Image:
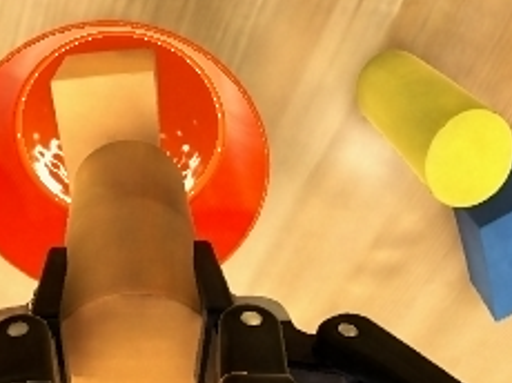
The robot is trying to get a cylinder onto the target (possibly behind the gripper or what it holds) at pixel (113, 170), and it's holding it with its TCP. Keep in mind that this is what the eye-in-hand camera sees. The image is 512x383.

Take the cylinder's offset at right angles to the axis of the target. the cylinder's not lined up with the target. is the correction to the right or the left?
to the left
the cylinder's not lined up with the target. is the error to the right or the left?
to the right
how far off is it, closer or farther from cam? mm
closer, 5.4 mm
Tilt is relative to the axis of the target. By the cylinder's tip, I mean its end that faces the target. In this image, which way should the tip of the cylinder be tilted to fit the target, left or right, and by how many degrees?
Right, 3.8 degrees
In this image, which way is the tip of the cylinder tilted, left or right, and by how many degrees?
Left, 3.8 degrees
